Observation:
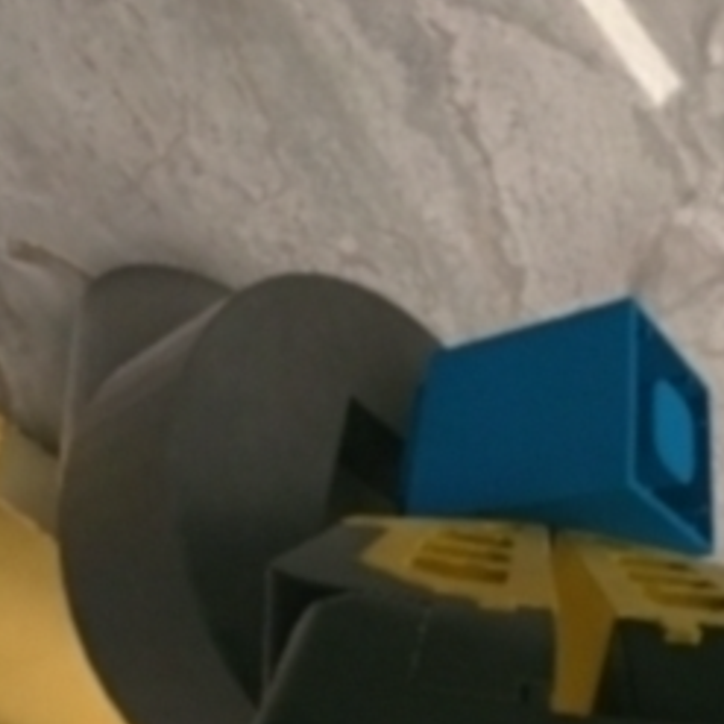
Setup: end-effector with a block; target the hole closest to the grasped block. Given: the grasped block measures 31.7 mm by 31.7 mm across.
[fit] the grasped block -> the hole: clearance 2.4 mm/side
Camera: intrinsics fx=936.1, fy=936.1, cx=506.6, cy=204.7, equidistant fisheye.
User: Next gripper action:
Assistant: Swing the block's tail end 10° up in the image, pivoting on its leading end. Twist it 9° clockwise, as seen from its tail end. Shift the block 5.0 mm down in the image. Then guide it straight in.
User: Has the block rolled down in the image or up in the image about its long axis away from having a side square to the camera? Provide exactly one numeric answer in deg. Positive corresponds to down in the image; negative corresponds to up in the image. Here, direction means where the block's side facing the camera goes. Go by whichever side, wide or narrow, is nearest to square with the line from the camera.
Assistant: -30
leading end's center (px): (450, 475)
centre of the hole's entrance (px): (402, 524)
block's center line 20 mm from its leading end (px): (548, 457)
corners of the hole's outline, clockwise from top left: (350, 394), (472, 494), (456, 651), (312, 560)
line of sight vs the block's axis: 56°
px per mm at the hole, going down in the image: 5.4
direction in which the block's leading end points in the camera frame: [-0.84, 0.30, 0.45]
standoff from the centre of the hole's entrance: 13.5 mm
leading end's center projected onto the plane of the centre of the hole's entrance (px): (393, 498)
